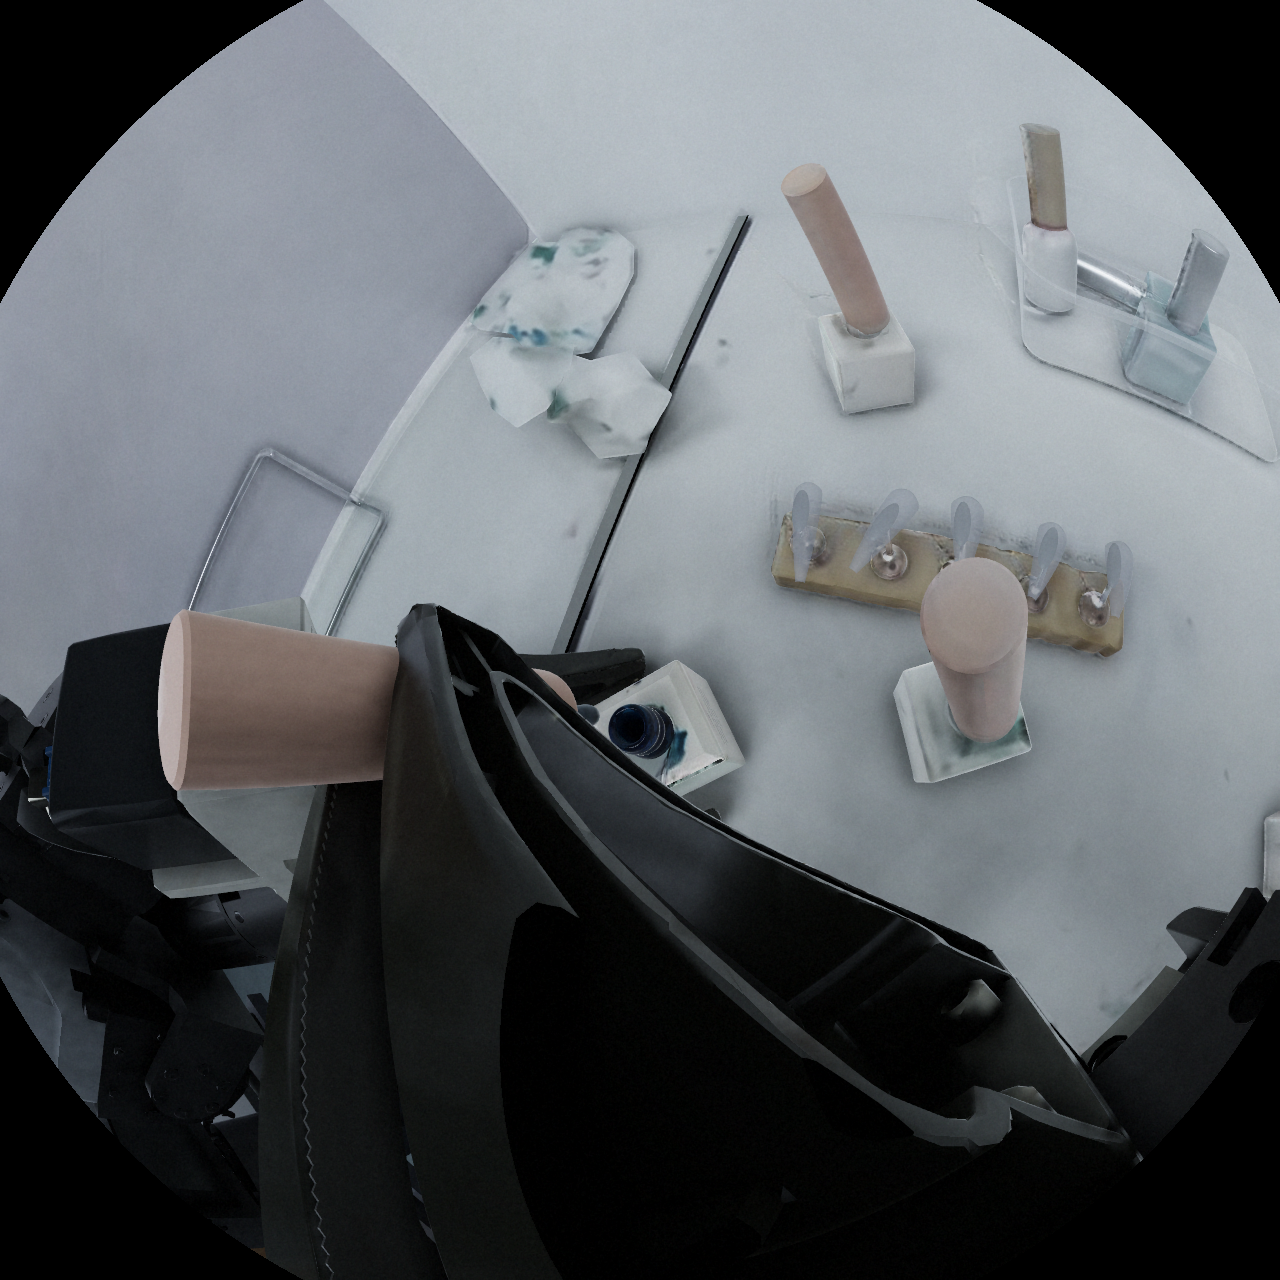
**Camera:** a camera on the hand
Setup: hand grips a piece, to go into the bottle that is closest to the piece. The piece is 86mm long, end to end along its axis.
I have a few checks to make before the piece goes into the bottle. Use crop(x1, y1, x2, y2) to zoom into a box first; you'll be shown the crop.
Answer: crop(580, 670, 680, 770)
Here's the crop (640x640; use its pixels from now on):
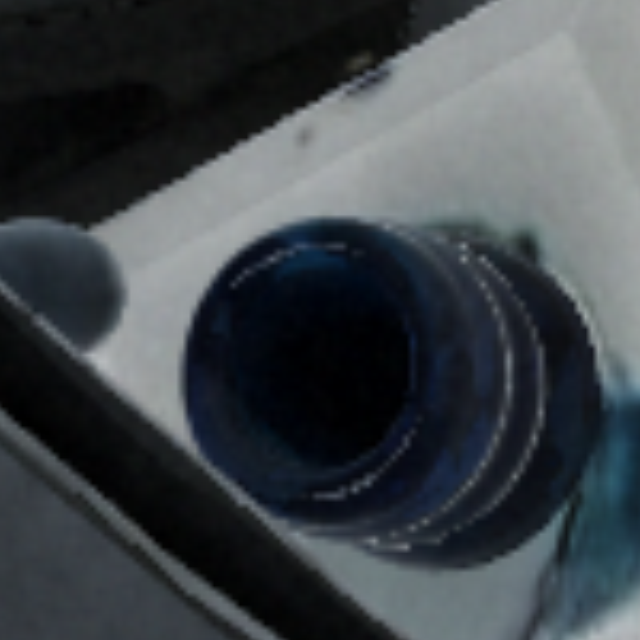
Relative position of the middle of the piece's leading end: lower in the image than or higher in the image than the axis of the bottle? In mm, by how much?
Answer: 0.3 mm higher
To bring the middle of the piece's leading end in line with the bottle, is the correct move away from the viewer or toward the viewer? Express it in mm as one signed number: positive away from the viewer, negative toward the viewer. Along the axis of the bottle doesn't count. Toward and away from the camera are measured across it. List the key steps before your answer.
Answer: Leading end at x=77, y=293, bottle at x=309, y=366
Gap along the axis ≈ 12.8 mm
Pushed straight in, it lands at x=246, y=341
Its miss has a component of 67.7 px away from the viewer
Scale that way ≈ 24.4 px/mm
Offset = 67.7 / 24.4 = 2.8 mm
Answer: -2.8
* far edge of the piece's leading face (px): x=18, y=277
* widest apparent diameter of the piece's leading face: 132 px
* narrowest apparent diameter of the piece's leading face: 121 px
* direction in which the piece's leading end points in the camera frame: [0.28, 0.14, 0.95]
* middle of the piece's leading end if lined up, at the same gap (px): x=145, y=321
